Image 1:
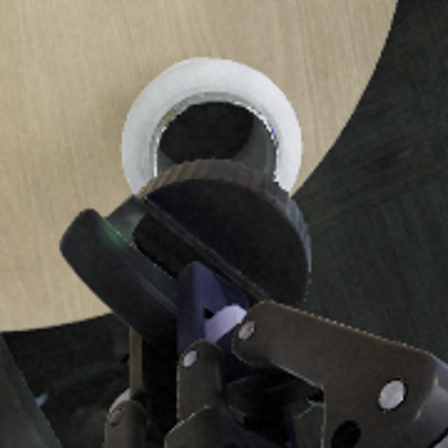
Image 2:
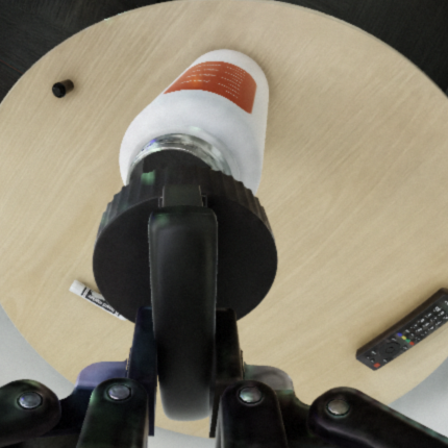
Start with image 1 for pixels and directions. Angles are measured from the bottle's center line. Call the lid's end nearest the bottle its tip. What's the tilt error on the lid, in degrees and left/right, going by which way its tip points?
9° right
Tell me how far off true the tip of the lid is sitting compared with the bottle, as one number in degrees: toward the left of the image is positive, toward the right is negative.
-9°
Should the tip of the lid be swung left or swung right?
It should be swung left.
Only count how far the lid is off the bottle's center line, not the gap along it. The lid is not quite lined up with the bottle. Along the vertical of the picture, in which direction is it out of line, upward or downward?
Downward
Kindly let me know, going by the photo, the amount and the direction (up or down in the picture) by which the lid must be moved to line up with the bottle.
Up, 22.3 mm
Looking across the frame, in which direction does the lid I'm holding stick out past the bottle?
To the left.
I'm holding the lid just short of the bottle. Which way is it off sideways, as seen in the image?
Left.
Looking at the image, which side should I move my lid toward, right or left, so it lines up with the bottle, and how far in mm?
Right, 3.4 mm
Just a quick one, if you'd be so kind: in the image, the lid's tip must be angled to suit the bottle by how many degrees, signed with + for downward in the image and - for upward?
+10°
